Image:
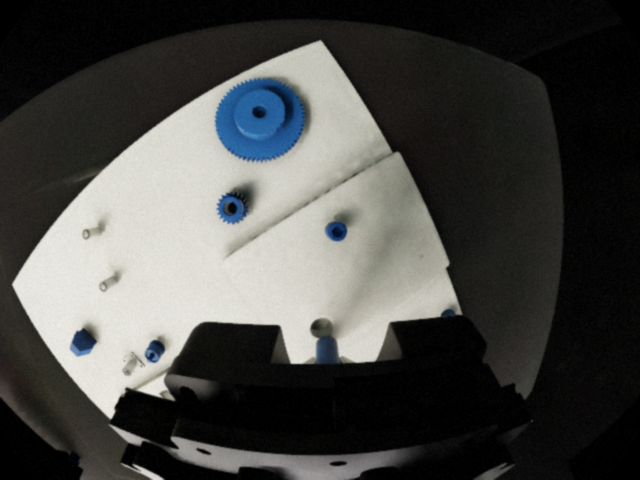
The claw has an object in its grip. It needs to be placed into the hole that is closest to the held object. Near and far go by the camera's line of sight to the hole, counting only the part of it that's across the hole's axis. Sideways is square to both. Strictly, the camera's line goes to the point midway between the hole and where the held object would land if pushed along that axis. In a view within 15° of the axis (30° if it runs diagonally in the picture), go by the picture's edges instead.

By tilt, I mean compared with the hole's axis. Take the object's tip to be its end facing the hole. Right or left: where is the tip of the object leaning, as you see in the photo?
right
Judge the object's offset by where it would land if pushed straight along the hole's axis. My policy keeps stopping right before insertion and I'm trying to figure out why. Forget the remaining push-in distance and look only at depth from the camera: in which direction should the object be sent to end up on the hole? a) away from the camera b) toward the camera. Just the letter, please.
b
